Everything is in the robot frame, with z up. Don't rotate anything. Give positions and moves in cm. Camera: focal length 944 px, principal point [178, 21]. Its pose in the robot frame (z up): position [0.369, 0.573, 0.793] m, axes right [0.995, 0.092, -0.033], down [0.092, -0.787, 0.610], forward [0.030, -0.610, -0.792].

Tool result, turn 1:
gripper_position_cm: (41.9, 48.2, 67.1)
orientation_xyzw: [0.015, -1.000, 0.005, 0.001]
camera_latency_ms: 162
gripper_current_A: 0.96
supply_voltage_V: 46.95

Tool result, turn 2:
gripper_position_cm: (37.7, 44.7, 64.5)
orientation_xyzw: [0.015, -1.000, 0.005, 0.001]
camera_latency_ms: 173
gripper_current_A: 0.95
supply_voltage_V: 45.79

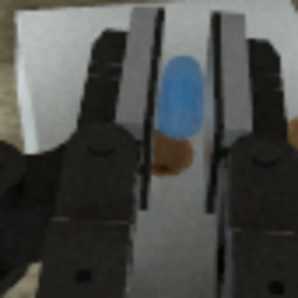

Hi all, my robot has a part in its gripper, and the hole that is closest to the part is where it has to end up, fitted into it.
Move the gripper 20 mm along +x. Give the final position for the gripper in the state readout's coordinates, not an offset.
(39.7, 44.7, 64.5)
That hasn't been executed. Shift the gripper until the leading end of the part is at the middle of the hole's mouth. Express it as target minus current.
(-0.3, -0.8, 0.2)
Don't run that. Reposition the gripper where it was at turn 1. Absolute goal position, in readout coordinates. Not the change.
(41.9, 48.2, 67.1)
